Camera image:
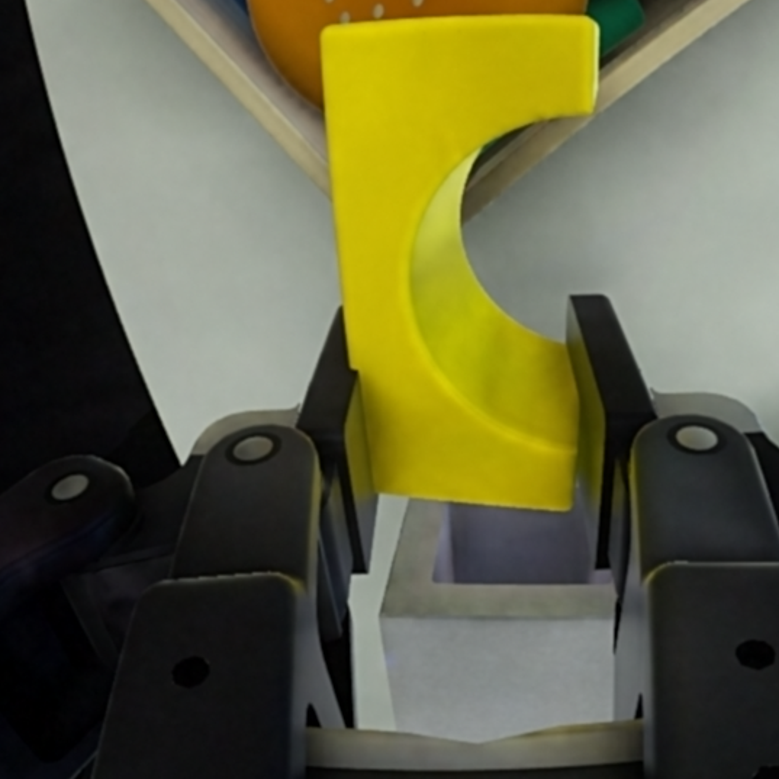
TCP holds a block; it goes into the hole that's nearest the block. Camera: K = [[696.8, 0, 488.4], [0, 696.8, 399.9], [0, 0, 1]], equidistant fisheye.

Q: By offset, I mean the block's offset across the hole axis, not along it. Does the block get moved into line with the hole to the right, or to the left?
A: right
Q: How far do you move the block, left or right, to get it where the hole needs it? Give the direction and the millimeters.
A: 6 mm right
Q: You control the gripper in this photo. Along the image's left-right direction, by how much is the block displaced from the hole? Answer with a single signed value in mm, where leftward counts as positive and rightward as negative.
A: +6 mm
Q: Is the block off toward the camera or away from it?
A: toward
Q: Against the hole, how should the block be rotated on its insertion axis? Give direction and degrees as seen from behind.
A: Anticlockwise 7.2°
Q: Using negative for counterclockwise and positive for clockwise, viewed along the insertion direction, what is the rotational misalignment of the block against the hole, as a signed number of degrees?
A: +7.2°
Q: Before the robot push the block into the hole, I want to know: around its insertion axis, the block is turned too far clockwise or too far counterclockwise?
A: Too far clockwise
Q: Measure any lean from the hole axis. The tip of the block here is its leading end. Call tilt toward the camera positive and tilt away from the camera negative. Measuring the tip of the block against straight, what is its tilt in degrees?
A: -6.5°
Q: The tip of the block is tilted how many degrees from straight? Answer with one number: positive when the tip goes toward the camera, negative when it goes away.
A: -6.5°
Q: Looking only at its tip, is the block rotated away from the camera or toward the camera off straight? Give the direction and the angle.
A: Away from the camera, 6.5°
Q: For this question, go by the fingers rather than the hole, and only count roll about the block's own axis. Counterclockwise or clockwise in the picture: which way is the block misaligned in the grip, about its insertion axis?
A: clockwise
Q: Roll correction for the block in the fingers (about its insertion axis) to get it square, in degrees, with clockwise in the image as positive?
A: -10.6°
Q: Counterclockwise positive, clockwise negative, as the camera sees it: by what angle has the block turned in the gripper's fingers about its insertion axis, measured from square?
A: -10.6°
